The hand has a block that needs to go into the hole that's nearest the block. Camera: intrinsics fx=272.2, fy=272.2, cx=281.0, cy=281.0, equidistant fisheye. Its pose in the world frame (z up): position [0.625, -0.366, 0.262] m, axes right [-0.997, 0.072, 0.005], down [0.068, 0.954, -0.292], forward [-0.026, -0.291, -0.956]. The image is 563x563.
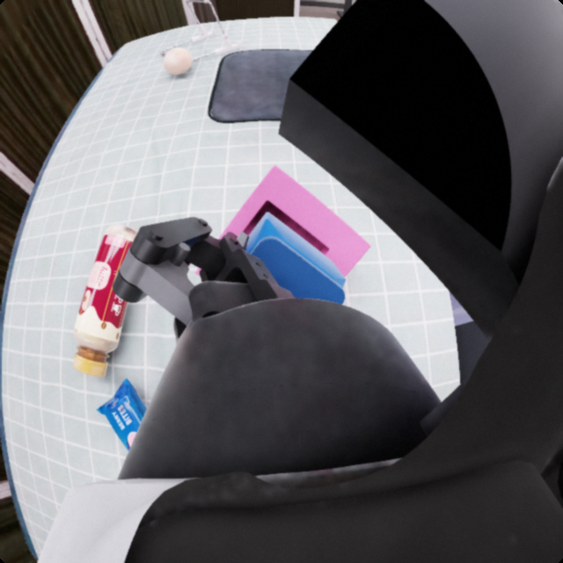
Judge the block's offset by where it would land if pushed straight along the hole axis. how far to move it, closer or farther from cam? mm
closer, 4 mm

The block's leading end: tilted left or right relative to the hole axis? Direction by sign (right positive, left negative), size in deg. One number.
1

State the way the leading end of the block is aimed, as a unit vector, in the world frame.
[0.00, -0.62, -0.79]

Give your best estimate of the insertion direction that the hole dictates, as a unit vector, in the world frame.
[0.02, -0.62, -0.79]

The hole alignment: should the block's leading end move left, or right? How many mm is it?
1 mm right

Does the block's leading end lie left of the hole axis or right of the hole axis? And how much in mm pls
1 mm left

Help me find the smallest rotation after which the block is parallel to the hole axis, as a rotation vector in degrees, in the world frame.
[0, -1, 1]
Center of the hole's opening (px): (274, 256)
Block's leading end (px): (275, 269)
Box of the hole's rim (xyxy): [218, 199, 329, 306]
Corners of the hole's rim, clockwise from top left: (267, 199), (329, 249), (281, 306), (218, 263)
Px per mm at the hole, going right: 1.2
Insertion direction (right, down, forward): [-0.07, -0.36, 0.93]
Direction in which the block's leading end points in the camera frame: [-0.04, -0.36, 0.93]

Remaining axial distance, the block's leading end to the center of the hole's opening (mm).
Can't tell exactly at this size: about 13 to 36 mm. A closer look would settle it.
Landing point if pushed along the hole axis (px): (274, 260)
